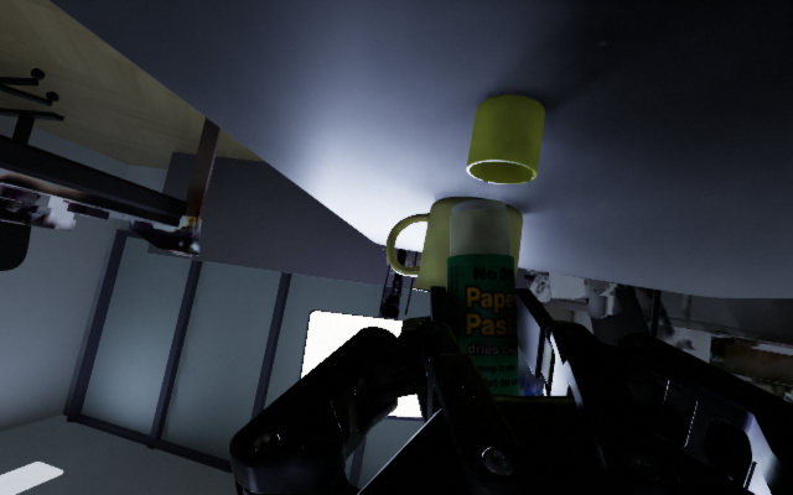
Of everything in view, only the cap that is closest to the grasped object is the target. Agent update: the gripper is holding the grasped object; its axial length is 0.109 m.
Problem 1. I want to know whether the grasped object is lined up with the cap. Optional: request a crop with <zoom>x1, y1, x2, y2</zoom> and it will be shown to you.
<zoom>370, 130, 670, 430</zoom>
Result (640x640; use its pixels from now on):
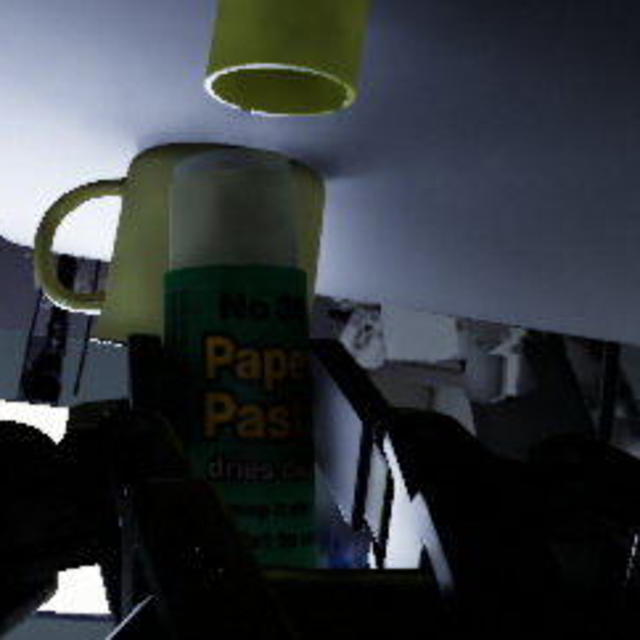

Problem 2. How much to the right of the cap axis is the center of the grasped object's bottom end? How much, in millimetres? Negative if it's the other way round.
-7.4

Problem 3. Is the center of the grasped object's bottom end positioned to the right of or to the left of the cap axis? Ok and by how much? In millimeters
Left, 7.4 mm

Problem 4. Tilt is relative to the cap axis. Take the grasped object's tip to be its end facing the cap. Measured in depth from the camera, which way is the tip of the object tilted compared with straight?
Away from the camera

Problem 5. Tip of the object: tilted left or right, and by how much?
Left by 10°

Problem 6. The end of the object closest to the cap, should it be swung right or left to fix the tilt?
It should be swung right.

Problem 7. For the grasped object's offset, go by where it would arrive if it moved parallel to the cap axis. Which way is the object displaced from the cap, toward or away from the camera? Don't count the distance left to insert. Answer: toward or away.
away

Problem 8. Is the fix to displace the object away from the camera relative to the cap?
No
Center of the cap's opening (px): (277, 92)
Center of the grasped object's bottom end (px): (231, 163)
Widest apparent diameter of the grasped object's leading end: 116 px
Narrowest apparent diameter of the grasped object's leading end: 32 px
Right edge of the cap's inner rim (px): (348, 99)
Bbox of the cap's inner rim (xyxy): [210, 67, 348, 114]
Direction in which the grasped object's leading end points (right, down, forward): [0.02, -0.98, 0.18]

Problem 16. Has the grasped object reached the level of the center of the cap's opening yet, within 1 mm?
No
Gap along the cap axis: 14.0 mm
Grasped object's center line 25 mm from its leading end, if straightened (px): (213, 276)
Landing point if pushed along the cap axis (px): (240, 102)
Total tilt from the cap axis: 10°
